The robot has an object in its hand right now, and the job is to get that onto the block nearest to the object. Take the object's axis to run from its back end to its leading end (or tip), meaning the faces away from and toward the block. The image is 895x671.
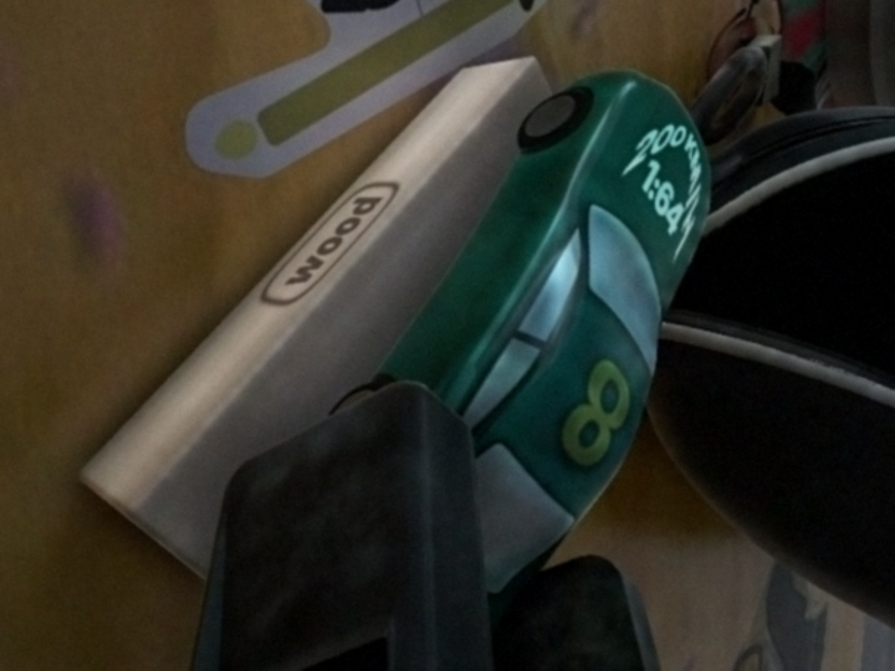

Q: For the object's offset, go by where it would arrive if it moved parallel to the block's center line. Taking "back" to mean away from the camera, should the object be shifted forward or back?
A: forward

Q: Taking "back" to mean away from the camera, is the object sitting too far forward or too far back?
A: too far back

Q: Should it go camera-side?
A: Yes.

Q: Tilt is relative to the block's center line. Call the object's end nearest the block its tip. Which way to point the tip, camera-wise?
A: Toward the camera.

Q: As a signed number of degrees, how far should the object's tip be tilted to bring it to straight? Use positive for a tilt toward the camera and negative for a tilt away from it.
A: +2°

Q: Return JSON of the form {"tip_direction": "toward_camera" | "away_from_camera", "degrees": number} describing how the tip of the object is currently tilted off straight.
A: {"tip_direction": "away_from_camera", "degrees": 2}

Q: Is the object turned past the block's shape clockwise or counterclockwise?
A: counterclockwise
